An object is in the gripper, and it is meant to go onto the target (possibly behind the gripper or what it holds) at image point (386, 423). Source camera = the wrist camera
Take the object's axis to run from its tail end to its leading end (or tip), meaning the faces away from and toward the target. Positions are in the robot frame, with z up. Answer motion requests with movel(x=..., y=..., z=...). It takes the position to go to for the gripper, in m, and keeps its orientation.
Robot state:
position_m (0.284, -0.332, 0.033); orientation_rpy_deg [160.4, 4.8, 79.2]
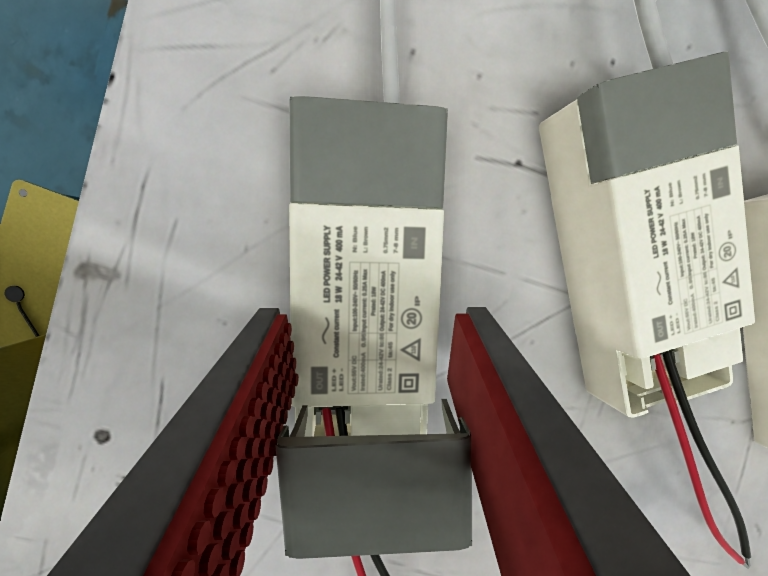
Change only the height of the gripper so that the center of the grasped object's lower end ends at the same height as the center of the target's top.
movel(x=0.284, y=-0.332, z=0.023)
